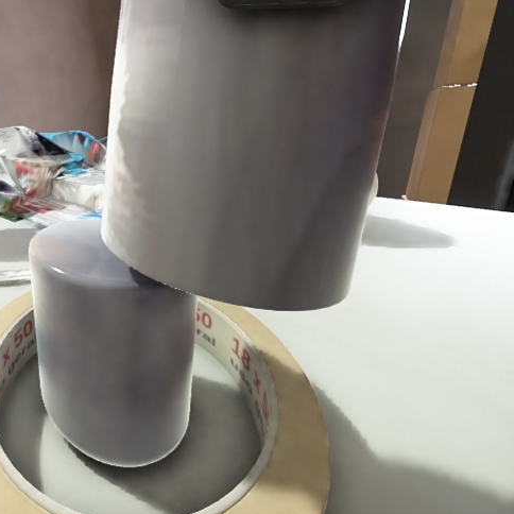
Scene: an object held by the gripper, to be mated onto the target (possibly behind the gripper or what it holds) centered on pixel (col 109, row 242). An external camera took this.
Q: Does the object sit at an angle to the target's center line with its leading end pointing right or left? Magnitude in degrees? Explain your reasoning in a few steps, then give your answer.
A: Leading end at x=205, y=245
30 mm back along its center line: x=225, y=104
If it were straight, that would be at x=215, y=104
The difference has a component of 8.9 px right
At about 5.34 px/mm, that's 8.9 / 5.34 = 1.7 mm
Its tail end leans asin(1.7 / 30) = 3° that way, so its leading end points left
Answer: 3° left

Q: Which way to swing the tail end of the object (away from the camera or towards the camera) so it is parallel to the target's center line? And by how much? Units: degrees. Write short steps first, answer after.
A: Leading end at x=205, y=245
30 mm back along its center line: x=225, y=104
If it were straight, that would be at x=215, y=104
The difference has a component of 1.2 px towards the camera
At about 1.13 px/mm, that's 1.2 / 1.13 = 1.1 mm
Its tail end leans asin(1.1 / 30) = 2° that way, so its leading end points away from the camera
Answer: 2° away

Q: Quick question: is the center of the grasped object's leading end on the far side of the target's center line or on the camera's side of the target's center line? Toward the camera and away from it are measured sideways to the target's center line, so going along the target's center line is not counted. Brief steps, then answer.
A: Leading end at x=205, y=245, target at x=109, y=242
Gap along the axis ≈ 5.7 mm
Pushed straight on, it lands at x=204, y=269
Its miss has a component of 20.2 px towards the camera
Scale that way ≈ 1.76 px/mm
Offset = 20.2 / 1.76 = 11.5 mm
Answer: Camera's side
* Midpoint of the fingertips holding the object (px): x=250, y=46
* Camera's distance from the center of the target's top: 8.2 cm
